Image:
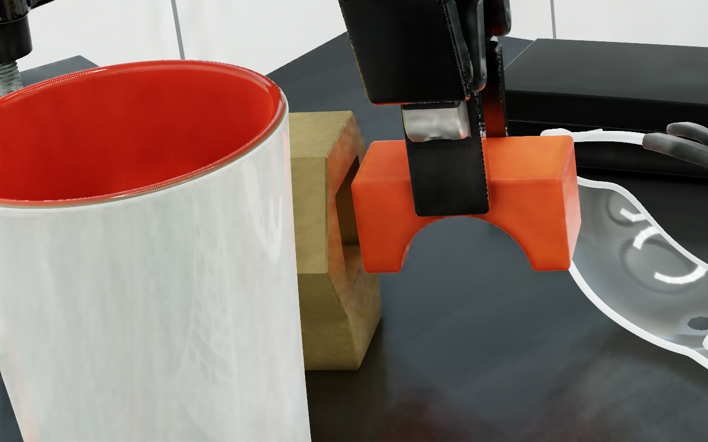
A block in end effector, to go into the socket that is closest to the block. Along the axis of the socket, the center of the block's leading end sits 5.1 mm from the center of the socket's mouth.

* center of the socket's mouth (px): (353, 221)
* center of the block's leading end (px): (367, 206)
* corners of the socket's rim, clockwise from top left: (357, 153), (370, 243), (348, 290), (334, 196)
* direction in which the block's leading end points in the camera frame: [-0.97, 0.02, 0.25]
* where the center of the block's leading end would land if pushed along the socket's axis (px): (350, 206)
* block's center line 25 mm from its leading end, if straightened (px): (449, 204)
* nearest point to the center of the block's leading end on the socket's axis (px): (369, 220)
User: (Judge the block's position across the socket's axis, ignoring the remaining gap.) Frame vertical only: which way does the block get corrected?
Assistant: Toward the bottom
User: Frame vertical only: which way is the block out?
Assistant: Toward the top
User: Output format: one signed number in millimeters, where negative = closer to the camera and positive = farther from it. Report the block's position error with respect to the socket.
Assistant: -3.0
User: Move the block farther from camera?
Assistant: Yes
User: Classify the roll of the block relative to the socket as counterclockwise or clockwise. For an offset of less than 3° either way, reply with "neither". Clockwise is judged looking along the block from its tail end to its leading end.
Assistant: neither
